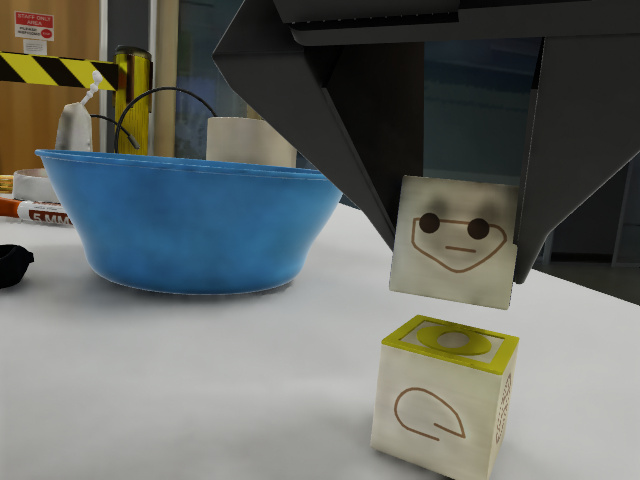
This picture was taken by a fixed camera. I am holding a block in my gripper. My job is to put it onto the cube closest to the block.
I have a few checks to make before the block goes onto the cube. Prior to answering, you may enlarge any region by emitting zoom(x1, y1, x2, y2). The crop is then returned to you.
zoom(290, 130, 570, 410)
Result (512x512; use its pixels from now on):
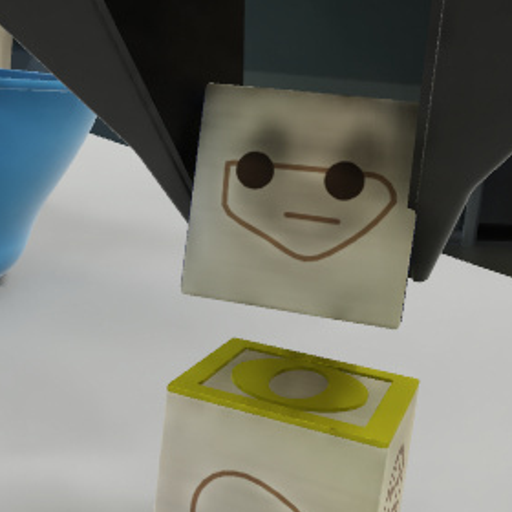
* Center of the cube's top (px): [298, 381]
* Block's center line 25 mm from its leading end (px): [316, 127]
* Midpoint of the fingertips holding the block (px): [309, 228]
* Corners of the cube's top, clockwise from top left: [164, 384], [232, 336], [421, 378], [389, 443]
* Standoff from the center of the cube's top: 10.9 mm
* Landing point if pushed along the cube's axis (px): [284, 365]
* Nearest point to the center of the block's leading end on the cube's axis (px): [308, 308]
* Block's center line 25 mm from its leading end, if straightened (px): [315, 127]
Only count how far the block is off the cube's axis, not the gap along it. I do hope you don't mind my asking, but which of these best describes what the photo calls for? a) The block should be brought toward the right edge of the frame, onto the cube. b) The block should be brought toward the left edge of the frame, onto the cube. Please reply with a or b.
a
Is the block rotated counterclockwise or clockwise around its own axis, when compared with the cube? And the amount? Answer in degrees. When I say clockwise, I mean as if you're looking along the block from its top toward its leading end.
Counterclockwise, 10 deg
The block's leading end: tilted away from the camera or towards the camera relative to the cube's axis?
Towards
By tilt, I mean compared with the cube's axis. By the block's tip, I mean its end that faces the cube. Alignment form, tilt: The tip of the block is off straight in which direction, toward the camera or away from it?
The tip is off straight by 4° toward the camera.
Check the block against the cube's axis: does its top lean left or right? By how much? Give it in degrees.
0 deg
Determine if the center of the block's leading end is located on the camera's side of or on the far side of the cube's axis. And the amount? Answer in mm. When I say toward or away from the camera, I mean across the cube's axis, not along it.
Far side, 6.3 mm
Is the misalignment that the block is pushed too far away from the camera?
Yes
